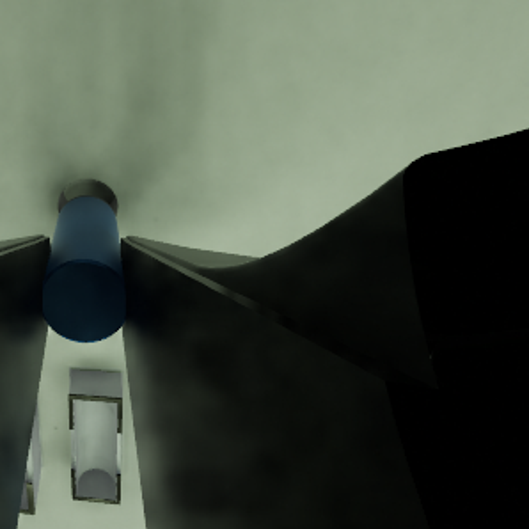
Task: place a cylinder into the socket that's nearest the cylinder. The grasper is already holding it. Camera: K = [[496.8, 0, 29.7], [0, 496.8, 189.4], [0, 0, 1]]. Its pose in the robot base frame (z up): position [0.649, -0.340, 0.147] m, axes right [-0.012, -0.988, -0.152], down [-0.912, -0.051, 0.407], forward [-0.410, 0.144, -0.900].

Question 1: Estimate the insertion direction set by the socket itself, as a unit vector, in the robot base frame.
[0.00, 0.00, -1.00]
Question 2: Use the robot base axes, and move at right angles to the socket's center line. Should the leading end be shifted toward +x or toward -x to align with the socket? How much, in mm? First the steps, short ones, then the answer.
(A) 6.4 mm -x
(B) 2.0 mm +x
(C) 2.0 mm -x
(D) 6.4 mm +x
Move to the right ≈ -0.3 mm, along [-0.06, -1.00, 0.00]
Move further from the camera ≈ -2.0 mm, along [-1.00, 0.06, 0.00]
x: -0.3 × -0.06 + -2.0 × -1.0 = 2.0 mm
Answer: B
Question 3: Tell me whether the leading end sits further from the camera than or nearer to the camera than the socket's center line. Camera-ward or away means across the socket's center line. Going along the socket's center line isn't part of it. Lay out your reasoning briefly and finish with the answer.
Leading end at [86, 223], socket at [87, 206]
Gap along the axis ≈ 6.2 mm
Pushed straight in, it lands at [87, 213]
Its miss has a component of 6.4 px further from the camera
Scale that way ≈ 3.15 px/mm
Offset = 6.4 / 3.15 = 2.0 mm
Answer: Further
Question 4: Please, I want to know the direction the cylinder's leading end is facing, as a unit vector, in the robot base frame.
[-0.20, 0.03, -0.98]
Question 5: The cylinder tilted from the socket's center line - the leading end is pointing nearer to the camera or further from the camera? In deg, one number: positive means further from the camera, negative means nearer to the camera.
12
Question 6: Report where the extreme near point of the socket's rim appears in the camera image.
[90, 179]
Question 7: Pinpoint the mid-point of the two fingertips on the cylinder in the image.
[81, 253]
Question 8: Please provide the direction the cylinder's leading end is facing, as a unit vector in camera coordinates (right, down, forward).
[0.13, -0.22, 0.97]
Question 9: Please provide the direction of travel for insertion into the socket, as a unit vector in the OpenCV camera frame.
[0.15, -0.41, 0.90]
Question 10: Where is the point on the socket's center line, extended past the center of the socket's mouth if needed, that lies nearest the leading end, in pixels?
[86, 216]
